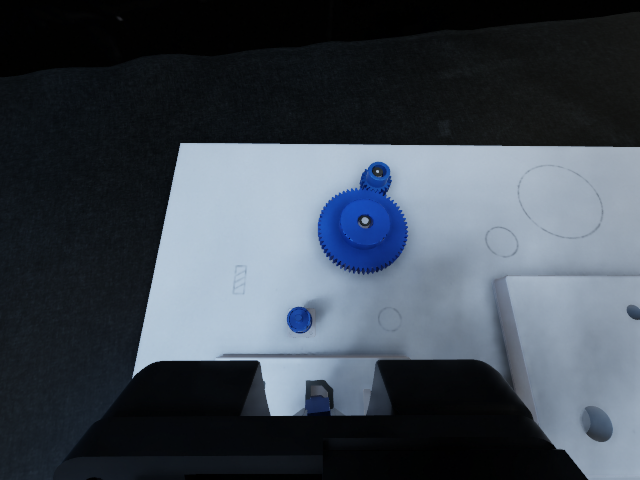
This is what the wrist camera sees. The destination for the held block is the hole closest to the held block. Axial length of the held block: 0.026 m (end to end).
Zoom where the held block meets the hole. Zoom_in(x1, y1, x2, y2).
zoom_in(270, 360, 370, 460)
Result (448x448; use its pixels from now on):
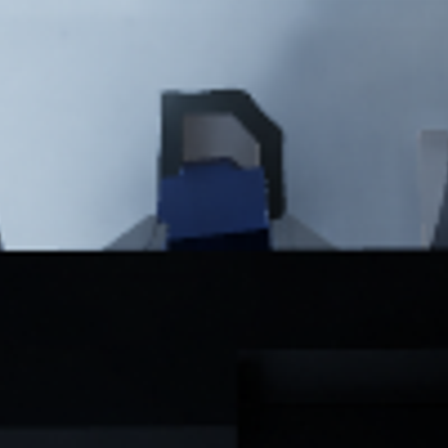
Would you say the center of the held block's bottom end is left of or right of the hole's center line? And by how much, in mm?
0 mm
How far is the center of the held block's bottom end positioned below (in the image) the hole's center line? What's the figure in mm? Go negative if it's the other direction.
3
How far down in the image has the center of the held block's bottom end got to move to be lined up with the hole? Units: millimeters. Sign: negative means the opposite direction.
-3
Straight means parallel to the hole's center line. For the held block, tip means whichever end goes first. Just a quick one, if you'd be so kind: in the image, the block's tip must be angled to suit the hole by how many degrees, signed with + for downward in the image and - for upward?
+12°
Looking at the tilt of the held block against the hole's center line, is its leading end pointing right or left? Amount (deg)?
Unclear from this view: somewhere between 26 deg left and 5 deg right. A closer look or another angle would help.
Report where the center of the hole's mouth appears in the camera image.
[221, 197]
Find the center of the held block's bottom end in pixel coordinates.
[221, 229]
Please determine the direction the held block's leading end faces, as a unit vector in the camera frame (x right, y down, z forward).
[0.00, 0.14, 0.99]
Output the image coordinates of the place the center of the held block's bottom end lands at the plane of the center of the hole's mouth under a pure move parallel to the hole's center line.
[220, 222]
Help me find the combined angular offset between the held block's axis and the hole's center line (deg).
12 deg
